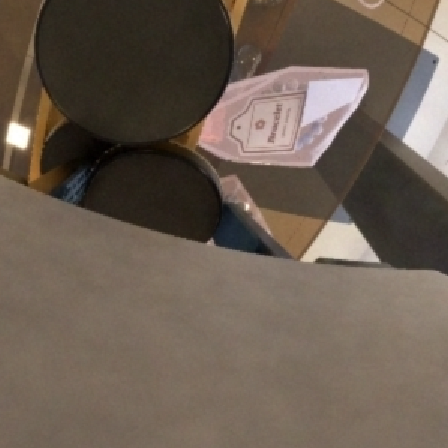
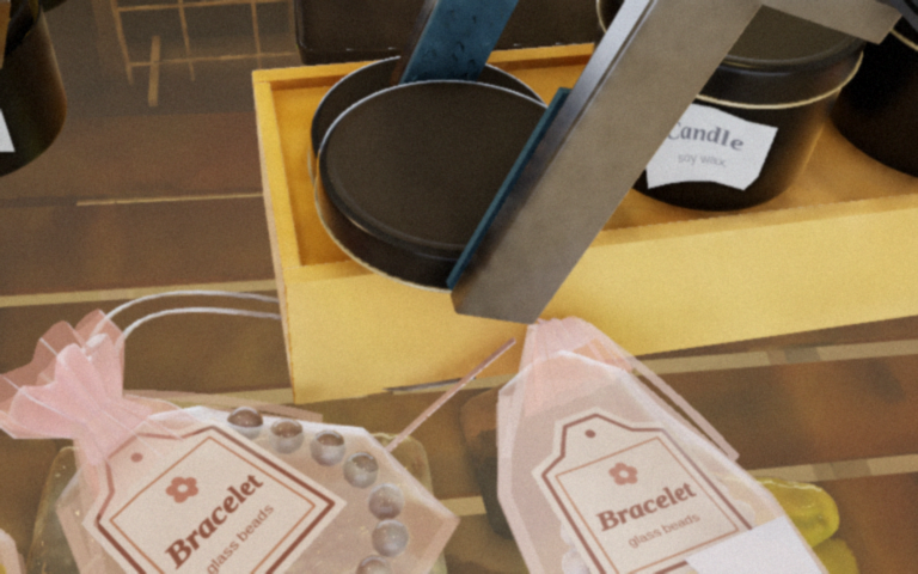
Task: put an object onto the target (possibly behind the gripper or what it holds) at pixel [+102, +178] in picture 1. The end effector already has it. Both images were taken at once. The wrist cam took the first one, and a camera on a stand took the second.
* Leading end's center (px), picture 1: (154, 199)
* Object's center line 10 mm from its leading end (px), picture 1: (151, 211)
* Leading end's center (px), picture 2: (455, 193)
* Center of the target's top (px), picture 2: (437, 130)
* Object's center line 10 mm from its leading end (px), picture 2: (458, 160)
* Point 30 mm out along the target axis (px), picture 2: (445, 35)
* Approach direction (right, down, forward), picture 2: [-0.08, 0.64, 0.77]
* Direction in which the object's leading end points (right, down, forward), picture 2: [-0.07, 0.69, 0.72]
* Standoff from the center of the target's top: 4.1 mm
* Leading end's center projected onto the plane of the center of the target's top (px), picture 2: (454, 205)
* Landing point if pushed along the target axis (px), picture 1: (154, 195)
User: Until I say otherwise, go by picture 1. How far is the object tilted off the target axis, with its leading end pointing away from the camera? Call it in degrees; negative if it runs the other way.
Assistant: +1
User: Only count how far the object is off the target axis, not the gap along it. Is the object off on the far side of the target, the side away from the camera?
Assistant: Yes
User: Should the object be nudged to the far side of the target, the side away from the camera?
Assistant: No
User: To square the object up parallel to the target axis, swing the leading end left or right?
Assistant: Left
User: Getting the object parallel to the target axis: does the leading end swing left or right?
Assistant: Left
